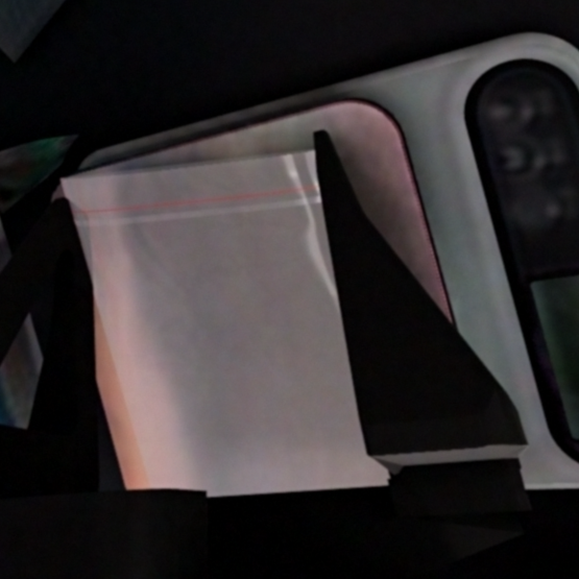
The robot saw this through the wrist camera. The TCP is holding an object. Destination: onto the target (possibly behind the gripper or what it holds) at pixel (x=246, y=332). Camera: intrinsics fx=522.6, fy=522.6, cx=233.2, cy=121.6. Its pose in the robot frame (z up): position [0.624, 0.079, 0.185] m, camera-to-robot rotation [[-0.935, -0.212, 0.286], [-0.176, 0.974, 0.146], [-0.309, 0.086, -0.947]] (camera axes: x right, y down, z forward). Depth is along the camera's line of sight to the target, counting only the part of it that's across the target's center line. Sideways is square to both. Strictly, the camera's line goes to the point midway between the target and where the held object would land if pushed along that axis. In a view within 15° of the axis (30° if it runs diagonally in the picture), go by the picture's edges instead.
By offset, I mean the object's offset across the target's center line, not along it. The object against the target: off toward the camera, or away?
toward the camera
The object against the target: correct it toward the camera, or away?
away
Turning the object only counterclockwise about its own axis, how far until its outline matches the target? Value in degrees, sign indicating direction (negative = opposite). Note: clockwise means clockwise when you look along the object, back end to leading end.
1
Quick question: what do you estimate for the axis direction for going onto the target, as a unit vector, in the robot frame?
[0.00, 0.00, -1.00]
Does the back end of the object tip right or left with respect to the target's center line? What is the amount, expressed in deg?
Right, 4 degrees
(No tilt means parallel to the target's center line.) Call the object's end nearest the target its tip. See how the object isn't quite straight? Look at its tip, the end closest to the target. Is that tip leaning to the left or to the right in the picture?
Left
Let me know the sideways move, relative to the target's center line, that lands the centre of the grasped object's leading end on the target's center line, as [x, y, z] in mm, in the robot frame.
[-0.3, 5.3, 0.0]
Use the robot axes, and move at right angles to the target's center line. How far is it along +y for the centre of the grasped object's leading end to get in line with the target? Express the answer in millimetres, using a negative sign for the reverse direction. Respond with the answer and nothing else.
5.3
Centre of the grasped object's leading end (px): [233, 340]
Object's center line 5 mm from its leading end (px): [228, 349]
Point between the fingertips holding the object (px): [188, 175]
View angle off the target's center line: 31 degrees
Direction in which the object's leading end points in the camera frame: [0.23, -0.11, 0.97]
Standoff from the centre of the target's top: 15.6 mm
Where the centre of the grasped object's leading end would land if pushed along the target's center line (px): [248, 316]
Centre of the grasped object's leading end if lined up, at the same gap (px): [230, 357]
